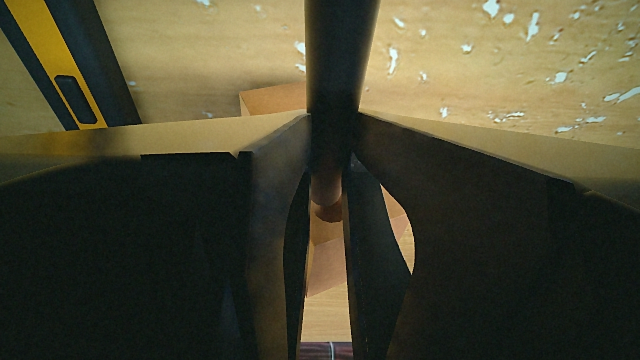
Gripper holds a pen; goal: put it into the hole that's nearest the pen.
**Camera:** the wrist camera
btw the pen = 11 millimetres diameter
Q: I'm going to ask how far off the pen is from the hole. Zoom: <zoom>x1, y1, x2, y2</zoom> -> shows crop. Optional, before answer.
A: <zoom>240, 90, 420, 270</zoom>
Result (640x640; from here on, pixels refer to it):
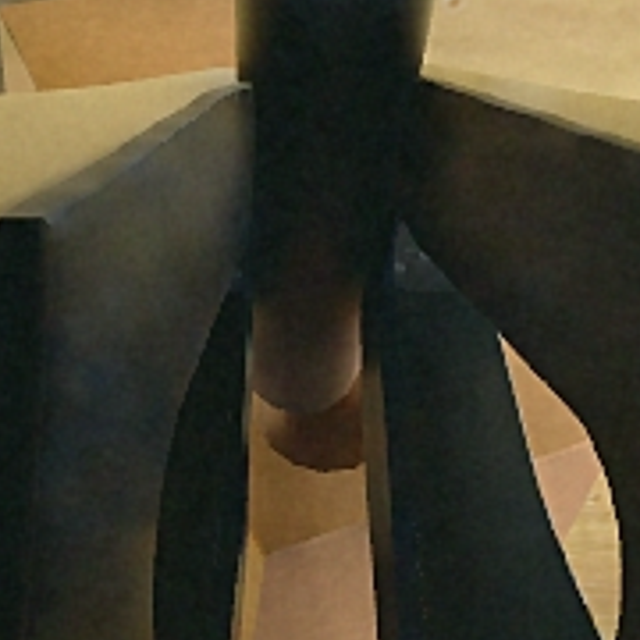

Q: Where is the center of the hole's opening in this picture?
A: (323, 416)

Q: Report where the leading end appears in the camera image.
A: (300, 363)

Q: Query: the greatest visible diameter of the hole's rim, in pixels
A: 132 px

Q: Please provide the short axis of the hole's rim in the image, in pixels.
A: 106 px

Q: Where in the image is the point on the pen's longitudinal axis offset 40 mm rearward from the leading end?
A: (323, 109)

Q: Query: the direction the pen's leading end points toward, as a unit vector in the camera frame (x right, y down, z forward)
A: [-0.02, 0.43, 0.90]

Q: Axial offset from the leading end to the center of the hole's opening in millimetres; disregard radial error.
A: 5.4 mm

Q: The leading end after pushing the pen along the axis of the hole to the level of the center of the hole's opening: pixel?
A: (294, 398)

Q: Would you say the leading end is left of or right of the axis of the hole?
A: Left

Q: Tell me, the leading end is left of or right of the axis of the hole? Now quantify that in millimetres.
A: Left, 3.1 mm

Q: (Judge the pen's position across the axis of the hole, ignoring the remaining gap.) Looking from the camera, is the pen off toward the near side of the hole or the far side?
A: Far side

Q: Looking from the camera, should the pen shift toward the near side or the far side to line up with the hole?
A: Near side

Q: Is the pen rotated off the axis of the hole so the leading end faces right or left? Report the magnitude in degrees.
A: Right, 1°

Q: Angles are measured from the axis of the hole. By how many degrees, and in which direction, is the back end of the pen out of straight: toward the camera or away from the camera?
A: 16°, toward the camera
